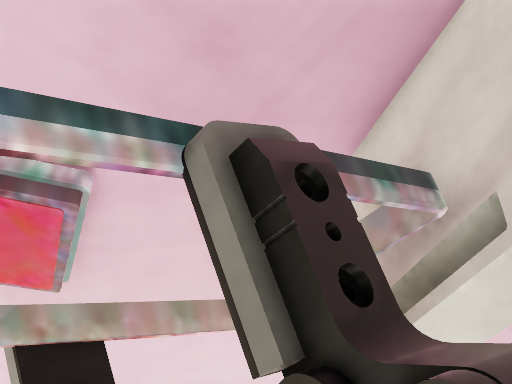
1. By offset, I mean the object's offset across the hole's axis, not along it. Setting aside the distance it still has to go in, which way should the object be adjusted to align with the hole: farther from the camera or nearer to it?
Nearer
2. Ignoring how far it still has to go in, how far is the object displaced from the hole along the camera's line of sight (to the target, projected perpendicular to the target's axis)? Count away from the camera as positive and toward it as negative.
+3.8 mm
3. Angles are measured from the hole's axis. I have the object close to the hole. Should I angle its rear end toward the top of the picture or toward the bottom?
Top
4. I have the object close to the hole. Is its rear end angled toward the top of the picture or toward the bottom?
Bottom
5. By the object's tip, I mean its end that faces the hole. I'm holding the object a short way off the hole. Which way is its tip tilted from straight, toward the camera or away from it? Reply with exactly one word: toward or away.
away
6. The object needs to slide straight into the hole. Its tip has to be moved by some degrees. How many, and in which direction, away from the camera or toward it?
26.0 degrees, toward the camera.
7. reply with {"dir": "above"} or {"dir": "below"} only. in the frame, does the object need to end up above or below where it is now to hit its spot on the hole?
{"dir": "below"}
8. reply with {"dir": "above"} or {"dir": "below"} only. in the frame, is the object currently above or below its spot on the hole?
{"dir": "above"}
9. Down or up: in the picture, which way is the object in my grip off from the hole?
up
